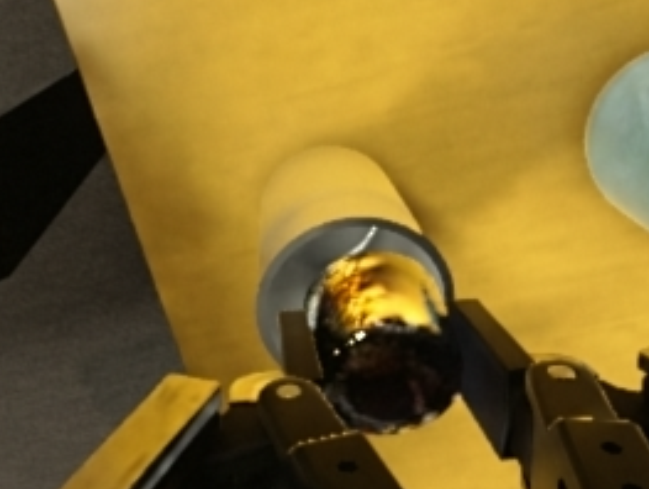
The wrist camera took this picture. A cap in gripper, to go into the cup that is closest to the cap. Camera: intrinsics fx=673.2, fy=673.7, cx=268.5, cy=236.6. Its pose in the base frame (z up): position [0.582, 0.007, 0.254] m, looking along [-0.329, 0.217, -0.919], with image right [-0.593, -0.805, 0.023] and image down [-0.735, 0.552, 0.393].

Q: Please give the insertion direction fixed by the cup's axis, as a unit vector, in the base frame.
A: [0.00, 0.00, -1.00]

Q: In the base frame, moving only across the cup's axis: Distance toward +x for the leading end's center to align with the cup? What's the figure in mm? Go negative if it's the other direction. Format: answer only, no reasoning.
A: -1.9

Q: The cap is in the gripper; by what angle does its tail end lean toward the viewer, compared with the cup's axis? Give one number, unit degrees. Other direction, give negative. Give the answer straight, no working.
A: -8

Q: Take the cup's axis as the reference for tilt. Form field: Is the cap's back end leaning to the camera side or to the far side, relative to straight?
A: The back end leans 8° to the far side.

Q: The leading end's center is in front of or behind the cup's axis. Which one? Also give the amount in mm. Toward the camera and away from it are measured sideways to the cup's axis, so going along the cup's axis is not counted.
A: 3.5 mm in front

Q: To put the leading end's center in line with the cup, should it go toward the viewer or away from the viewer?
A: Away

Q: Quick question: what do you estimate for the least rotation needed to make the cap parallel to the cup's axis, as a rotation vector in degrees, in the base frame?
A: [6, 7, 0]

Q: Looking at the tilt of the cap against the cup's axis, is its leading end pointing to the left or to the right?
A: Right

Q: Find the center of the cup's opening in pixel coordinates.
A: (354, 307)

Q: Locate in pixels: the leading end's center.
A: (370, 306)

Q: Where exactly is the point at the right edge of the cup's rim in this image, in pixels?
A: (442, 282)

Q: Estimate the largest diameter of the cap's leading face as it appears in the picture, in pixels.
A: 136

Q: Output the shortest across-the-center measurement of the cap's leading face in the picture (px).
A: 106

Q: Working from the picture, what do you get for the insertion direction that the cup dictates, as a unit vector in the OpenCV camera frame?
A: [-0.02, -0.39, 0.92]

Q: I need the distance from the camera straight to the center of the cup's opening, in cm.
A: 19.8 cm

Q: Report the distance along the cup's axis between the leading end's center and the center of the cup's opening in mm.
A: 7.7 mm

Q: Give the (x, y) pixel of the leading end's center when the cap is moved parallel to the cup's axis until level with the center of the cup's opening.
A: (366, 293)

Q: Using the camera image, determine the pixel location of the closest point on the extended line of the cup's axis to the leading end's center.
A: (358, 321)

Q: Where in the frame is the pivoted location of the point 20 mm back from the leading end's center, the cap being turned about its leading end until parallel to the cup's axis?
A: (383, 345)
